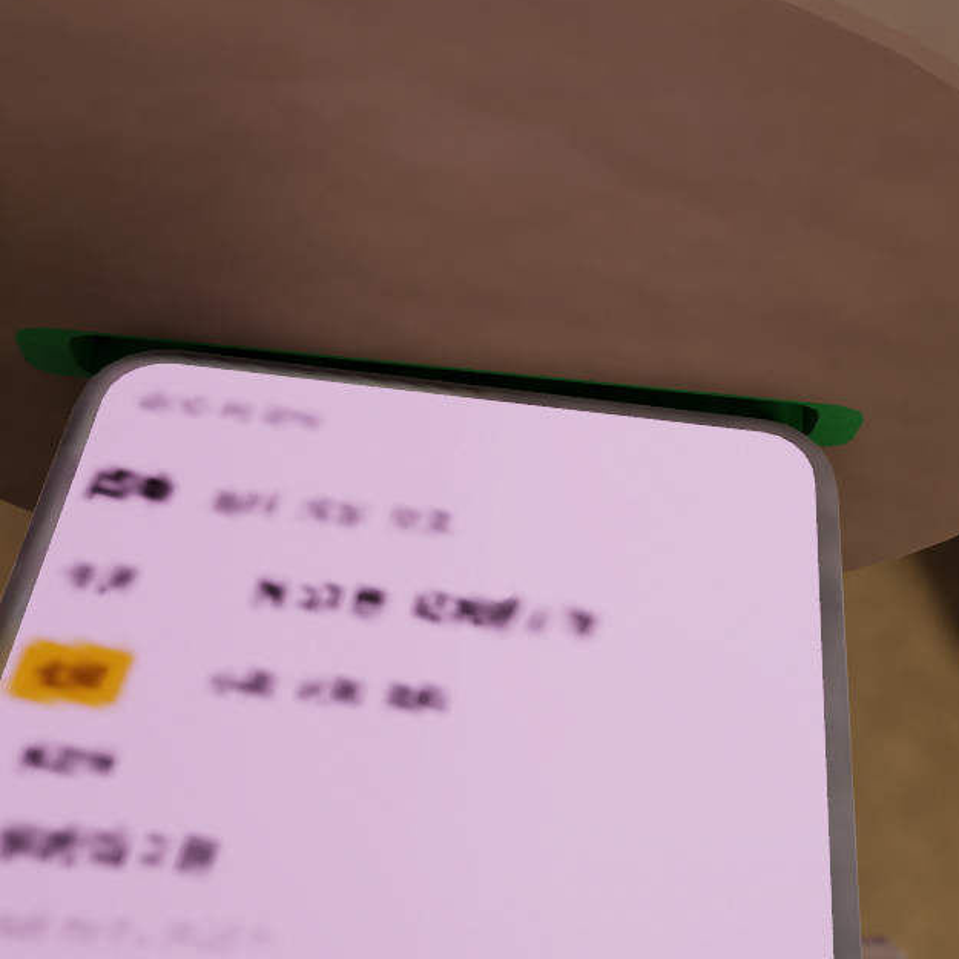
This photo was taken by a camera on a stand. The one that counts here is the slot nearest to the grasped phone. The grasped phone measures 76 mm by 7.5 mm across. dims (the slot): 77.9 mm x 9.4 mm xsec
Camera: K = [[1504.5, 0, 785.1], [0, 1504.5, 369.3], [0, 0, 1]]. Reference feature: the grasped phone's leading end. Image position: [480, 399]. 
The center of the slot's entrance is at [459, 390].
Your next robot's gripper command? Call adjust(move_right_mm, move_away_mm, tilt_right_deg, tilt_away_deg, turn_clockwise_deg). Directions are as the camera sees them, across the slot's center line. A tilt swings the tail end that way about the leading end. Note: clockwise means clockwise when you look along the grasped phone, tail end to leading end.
adjust(-2.2, 2.3, 2, 13, 0)
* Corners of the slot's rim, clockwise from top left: [62, 331], [825, 406], [806, 442], [80, 374]
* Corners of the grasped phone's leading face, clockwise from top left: [130, 337], [808, 418], [795, 456], [137, 380]
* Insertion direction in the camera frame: [0.00, -0.89, 0.47]
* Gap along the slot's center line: 1.9 mm
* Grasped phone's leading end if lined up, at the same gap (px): [457, 406]
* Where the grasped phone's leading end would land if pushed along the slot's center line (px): [481, 383]
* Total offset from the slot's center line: 3.2 mm
